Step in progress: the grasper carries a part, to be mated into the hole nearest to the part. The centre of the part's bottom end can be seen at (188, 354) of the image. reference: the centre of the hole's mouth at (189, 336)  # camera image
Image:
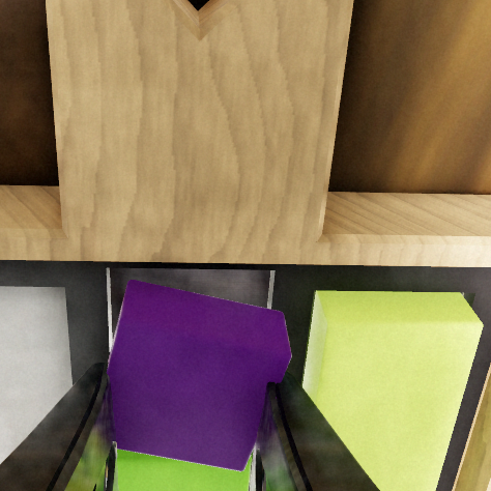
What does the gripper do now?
Twist the part 13 deg counterclockwise, as seen from its back end. Then slide it straight in.

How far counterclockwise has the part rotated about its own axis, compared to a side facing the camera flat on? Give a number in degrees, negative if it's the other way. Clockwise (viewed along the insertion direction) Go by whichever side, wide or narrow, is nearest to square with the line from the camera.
-12

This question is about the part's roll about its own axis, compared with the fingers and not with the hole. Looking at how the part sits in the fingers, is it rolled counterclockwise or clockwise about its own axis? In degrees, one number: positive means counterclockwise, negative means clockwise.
-12

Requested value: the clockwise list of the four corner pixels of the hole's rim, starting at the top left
(105, 267), (275, 269), (263, 397), (110, 396)

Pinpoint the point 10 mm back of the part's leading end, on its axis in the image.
(186, 397)

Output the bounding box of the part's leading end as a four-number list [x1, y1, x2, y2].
[99, 276, 284, 421]

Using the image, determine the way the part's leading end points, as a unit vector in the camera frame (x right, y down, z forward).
[0.00, -0.42, 0.91]

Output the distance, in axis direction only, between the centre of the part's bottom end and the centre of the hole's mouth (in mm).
4.8 mm

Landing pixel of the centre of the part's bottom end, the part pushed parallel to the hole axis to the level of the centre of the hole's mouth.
(188, 336)

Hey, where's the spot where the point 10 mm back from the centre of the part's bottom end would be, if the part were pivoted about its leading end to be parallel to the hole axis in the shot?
(188, 397)

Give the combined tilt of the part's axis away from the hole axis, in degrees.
2 deg
